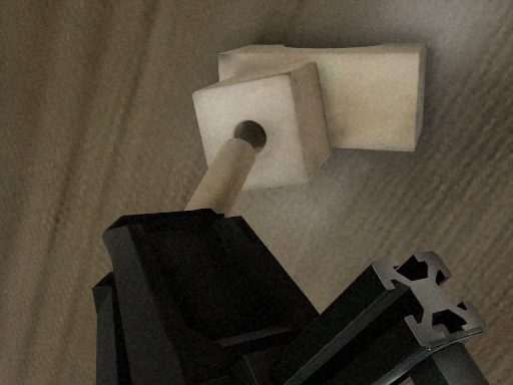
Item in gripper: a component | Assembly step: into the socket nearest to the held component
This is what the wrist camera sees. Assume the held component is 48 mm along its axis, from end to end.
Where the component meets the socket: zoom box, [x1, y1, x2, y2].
[180, 90, 310, 220]
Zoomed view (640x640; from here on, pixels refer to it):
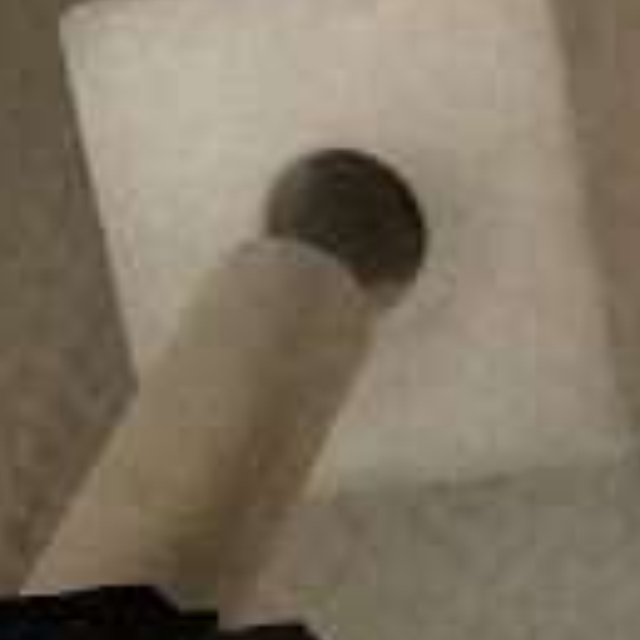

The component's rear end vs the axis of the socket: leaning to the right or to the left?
right

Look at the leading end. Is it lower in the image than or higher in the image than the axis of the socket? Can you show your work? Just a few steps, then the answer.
Leading end at (289, 309), socket at (342, 235)
Gap along the axis ≈ 10.6 mm
Pushed straight in, it lands at (361, 258)
Its miss has a component of 21.1 px toward the bottom of the picture
Scale that way ≈ 17.55 px/mm
Offset = 21.1 / 17.55 = 1.2 mm
Answer: lower

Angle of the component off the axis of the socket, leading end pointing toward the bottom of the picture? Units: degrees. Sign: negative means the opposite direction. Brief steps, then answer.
Leading end at (289, 309)
20 mm back along its center line: (169, 540)
If it were straight, that would be at (124, 427)
The difference has a component of 114.5 px toward the bottom of the picture
At about 20.52 px/mm, that's 114.5 / 20.52 = 5.6 mm
Its rear end leans asin(5.6 / 20) = 16° that way, so its leading end points toward the top of the picture
Answer: -16
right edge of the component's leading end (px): (375, 314)
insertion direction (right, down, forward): [0.35, -0.33, 0.88]
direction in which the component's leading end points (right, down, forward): [0.25, -0.59, 0.77]
